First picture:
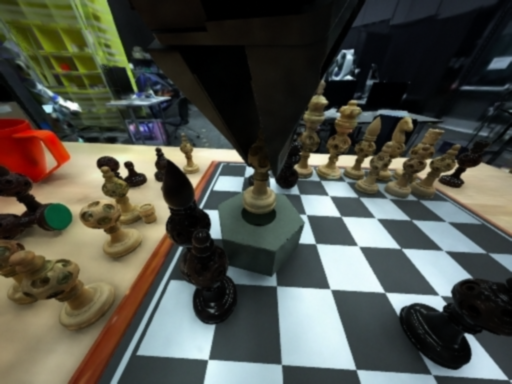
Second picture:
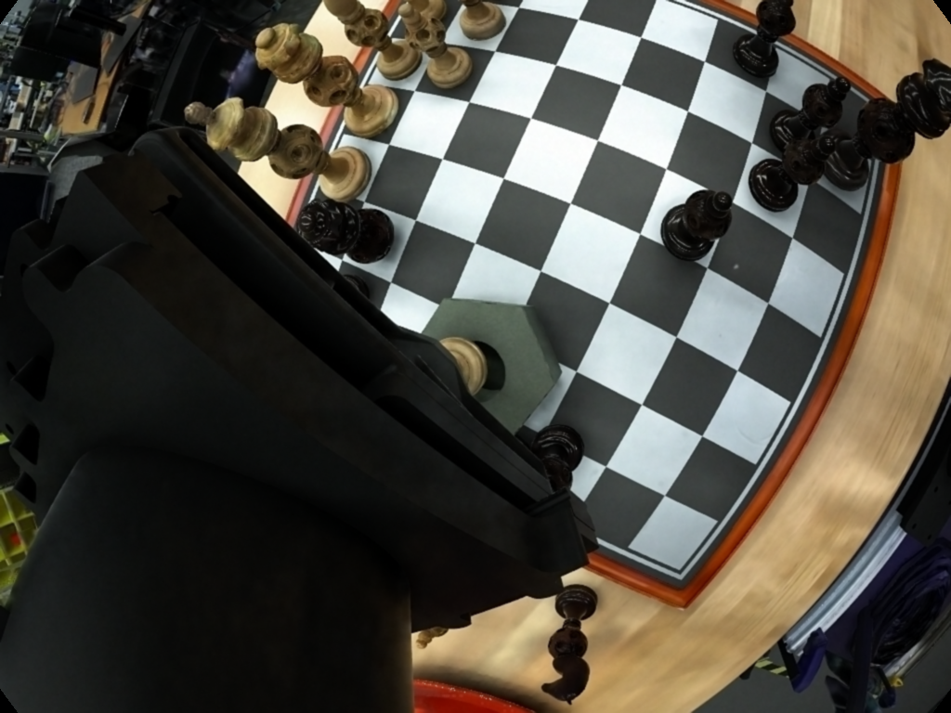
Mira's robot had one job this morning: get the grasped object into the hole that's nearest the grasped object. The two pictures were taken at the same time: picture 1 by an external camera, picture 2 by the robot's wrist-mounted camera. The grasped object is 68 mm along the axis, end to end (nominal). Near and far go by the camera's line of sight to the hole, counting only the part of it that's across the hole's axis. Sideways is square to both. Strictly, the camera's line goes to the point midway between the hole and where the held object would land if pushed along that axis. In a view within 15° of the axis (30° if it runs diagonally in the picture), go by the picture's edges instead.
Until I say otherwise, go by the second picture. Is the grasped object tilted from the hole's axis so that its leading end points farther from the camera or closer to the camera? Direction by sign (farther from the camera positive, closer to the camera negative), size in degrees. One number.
0.6
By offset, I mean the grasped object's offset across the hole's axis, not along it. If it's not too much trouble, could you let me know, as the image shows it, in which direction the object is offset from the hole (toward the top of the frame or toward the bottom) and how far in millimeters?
Toward the top of the frame, 5.2 mm
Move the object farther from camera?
No
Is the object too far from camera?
Yes
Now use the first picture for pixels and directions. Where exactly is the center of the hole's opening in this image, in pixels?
(259, 213)
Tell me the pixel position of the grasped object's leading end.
(259, 203)
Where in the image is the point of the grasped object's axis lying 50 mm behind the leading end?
(263, 146)
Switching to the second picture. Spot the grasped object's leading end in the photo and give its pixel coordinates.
(459, 367)
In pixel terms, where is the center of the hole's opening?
(475, 371)
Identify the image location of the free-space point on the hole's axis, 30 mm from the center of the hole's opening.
(452, 384)
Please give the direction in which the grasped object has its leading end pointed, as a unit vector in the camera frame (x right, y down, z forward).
[0.30, -0.12, 0.95]
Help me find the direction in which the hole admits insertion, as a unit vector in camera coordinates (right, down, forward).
[0.30, -0.12, 0.95]
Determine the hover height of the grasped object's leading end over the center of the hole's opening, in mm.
4.7 mm
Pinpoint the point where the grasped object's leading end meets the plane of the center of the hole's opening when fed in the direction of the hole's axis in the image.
(462, 365)
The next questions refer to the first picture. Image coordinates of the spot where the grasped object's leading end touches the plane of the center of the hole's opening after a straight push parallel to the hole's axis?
(259, 207)
